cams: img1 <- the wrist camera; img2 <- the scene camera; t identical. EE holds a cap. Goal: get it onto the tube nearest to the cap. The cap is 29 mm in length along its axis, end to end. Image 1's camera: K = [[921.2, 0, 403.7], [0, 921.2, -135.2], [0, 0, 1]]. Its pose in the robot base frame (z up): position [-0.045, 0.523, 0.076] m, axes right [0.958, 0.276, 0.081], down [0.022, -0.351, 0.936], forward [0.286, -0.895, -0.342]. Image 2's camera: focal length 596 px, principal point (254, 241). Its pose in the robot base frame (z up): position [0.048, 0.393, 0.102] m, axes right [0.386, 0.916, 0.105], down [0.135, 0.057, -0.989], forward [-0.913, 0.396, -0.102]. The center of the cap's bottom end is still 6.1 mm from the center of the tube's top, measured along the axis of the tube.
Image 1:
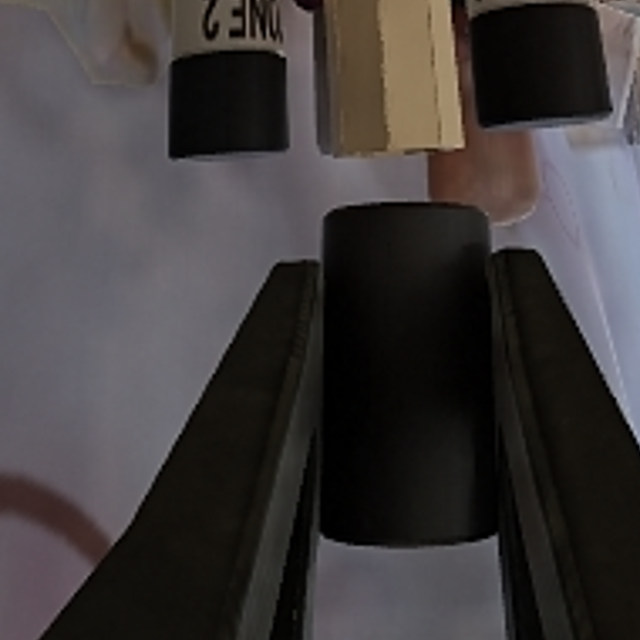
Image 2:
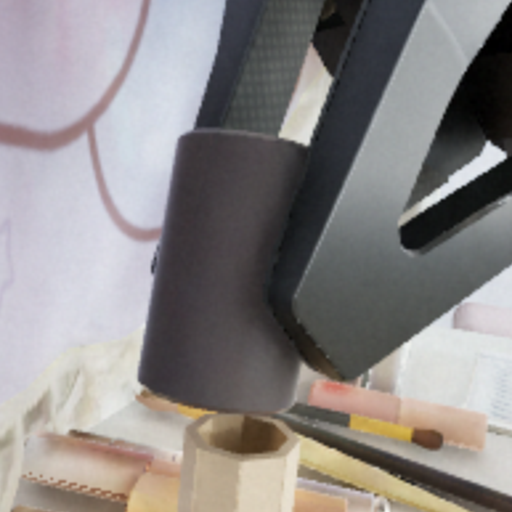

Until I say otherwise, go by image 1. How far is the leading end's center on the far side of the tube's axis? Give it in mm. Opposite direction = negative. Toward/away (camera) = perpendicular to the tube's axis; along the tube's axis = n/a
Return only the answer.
5.1
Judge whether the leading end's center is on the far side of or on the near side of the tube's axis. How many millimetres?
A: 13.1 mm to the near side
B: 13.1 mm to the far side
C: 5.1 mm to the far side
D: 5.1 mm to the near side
C
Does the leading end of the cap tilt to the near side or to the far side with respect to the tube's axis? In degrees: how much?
far side, 7°
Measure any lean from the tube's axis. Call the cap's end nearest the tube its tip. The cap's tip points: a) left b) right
b
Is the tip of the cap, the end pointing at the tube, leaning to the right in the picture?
Yes
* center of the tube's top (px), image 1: (398, 153)
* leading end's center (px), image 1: (405, 212)
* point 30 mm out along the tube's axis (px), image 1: (423, 475)
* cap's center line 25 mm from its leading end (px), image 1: (409, 481)
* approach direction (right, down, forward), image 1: [-0.08, -0.94, 0.34]
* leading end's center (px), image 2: (215, 392)
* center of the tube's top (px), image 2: (243, 433)
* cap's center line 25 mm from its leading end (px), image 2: (250, 181)
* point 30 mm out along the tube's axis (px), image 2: (269, 190)
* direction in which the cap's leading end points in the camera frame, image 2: [-0.16, 0.99, -0.03]
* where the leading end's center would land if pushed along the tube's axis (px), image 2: (210, 442)
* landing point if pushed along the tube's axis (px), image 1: (401, 155)
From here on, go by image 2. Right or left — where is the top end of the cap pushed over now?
It is pushed over to the right.
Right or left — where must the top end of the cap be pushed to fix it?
It must be pushed to the left.
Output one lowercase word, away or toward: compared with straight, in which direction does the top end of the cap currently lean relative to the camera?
away
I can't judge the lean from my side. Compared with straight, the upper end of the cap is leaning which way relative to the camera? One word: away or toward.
away
